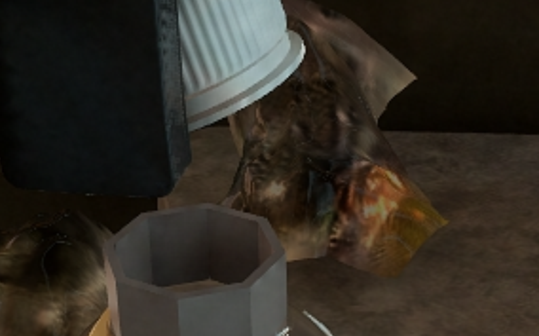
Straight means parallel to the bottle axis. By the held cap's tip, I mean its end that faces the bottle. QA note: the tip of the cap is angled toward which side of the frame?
Right

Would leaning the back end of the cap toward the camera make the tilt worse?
No

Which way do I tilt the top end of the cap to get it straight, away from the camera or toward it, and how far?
Toward the camera, 7 degrees
